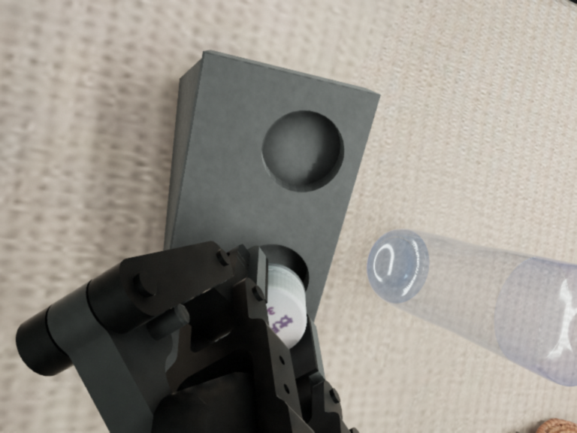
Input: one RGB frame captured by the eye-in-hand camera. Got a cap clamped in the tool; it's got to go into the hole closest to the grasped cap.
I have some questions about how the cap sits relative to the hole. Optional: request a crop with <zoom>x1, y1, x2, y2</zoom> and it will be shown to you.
<zoom>200, 170, 390, 360</zoom>
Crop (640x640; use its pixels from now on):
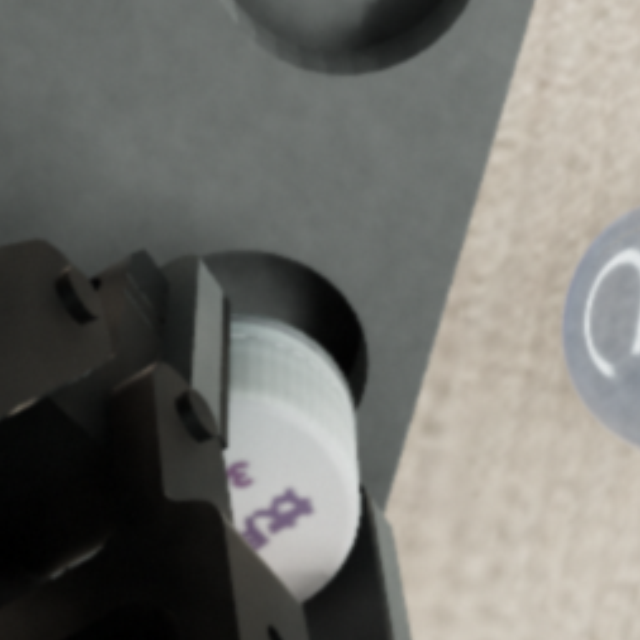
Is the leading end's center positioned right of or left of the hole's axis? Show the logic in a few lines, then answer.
Leading end at (227, 426), hole at (240, 368)
Gap along the axis ≈ 21.7 mm
Pushed straight in, it lands at (225, 345)
Its miss has a component of 14.3 px left
Scale that way ≈ 7.41 px/mm
Offset = 14.3 / 7.41 = 1.9 mm
Answer: Left
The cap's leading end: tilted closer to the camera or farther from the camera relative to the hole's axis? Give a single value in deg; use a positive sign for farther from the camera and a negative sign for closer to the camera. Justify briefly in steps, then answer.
If it were straight, the cap would be seen about 30° from end-on
It's seen about 30° from end-on
Its tail end leans 30 - 30 = 0°
Answer: 0
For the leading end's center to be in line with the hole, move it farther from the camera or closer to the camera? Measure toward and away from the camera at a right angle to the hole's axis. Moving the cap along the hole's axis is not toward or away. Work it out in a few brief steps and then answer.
Leading end at (227, 426), hole at (240, 368)
Gap along the axis ≈ 21.7 mm
Pushed straight in, it lands at (225, 345)
Its miss has a component of 22.5 px closer to the camera
Scale that way ≈ 6.64 px/mm
Offset = 22.5 / 6.64 = 3.4 mm
Answer: Farther
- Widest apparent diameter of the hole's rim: 255 px
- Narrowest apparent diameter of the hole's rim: 228 px
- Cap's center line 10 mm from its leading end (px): (226, 470)
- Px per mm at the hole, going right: 7.4
